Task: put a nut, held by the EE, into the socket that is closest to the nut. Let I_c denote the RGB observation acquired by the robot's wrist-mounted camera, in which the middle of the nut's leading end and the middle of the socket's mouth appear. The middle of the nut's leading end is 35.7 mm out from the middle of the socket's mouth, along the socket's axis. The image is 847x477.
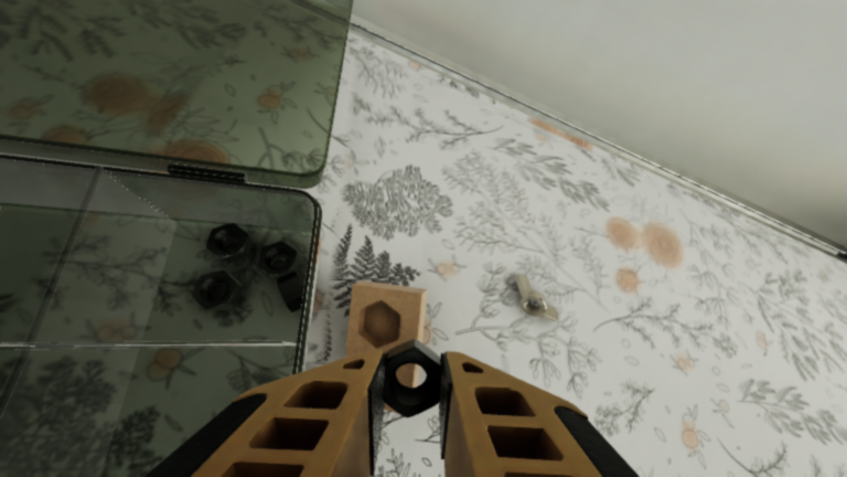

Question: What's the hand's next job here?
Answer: Swing the nut's tail end 12° left and 5° down in the image, pivoting on its leading end. Shift the nut 0.0235 m left and 0.0034 m up in the image. Then push it straight in.
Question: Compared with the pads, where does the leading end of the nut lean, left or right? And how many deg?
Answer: left, 1°
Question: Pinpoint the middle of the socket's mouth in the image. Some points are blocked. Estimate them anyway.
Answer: (379, 324)
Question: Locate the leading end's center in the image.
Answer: (411, 369)
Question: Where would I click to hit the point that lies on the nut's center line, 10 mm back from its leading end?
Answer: (410, 382)
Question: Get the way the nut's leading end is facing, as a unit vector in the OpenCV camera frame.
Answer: [-0.01, 0.09, 1.00]
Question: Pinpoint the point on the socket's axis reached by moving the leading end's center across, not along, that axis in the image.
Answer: (342, 353)
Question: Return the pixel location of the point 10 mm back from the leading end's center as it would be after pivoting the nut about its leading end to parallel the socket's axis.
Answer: (403, 384)
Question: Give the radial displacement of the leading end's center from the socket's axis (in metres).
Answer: 0.0238 m
